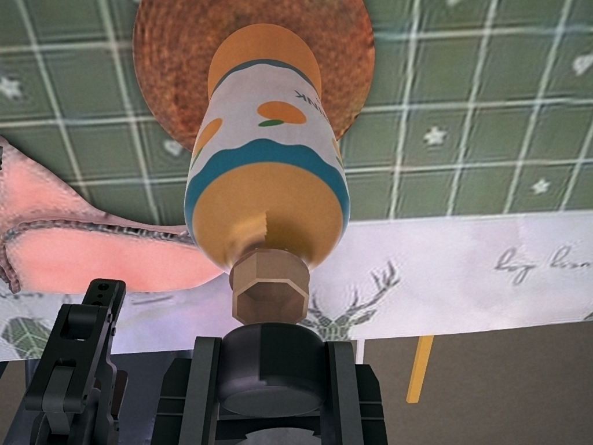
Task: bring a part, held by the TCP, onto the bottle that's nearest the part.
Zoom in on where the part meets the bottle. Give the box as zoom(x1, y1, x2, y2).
zoom(130, 215, 360, 445)
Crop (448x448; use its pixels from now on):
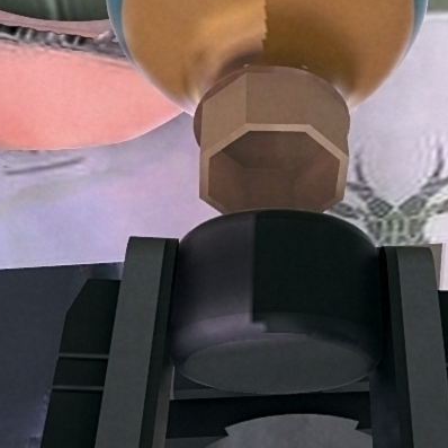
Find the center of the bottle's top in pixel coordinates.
[272, 178]
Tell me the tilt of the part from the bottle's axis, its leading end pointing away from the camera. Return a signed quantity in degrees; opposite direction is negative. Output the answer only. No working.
-15
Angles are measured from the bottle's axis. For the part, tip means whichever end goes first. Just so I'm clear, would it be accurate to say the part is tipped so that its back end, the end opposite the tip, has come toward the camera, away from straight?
No
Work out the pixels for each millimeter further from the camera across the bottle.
4.4
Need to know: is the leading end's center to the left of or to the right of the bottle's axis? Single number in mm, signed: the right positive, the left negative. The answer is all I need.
0.5
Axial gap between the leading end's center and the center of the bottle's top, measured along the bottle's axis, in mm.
11.0 mm
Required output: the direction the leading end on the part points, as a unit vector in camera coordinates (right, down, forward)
[-0.01, -0.80, 0.61]
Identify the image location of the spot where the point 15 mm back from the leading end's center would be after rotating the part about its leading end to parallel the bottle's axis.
[279, 334]
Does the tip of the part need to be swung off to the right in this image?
No.
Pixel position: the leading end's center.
[277, 246]
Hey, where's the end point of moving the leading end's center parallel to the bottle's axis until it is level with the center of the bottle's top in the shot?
[276, 190]
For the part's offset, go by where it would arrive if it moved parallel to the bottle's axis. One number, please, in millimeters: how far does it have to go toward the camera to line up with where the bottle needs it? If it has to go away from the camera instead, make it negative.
+2.8 mm
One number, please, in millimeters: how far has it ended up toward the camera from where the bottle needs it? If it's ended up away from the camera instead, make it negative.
-2.8 mm
